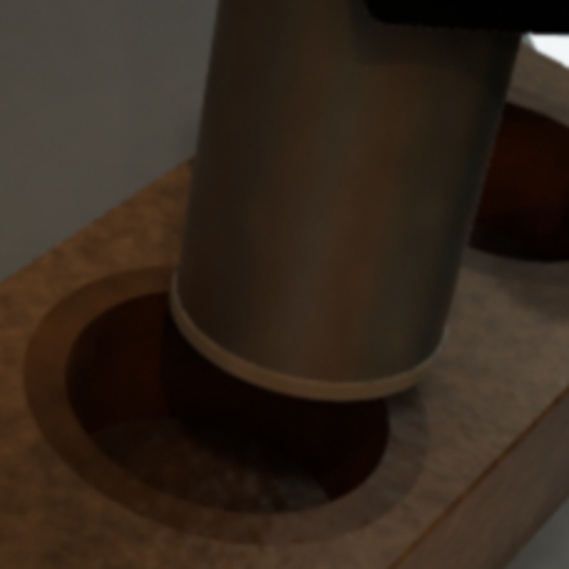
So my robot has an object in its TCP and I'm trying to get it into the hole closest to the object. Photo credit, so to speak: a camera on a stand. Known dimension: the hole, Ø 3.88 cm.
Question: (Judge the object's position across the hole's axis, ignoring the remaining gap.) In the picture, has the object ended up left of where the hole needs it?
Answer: No
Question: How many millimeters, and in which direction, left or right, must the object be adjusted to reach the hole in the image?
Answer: 6.4 mm, left
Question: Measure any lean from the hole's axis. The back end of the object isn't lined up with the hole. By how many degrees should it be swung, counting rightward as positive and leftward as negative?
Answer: +4°
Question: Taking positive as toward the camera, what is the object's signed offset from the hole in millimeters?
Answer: -9.2 mm
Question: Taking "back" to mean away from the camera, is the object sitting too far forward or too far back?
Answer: too far back
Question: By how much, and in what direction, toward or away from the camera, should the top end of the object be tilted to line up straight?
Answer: 4° toward the camera
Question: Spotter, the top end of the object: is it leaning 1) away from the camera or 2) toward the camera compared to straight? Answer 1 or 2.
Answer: 1
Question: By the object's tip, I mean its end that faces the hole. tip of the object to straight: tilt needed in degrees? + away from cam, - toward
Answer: +4°
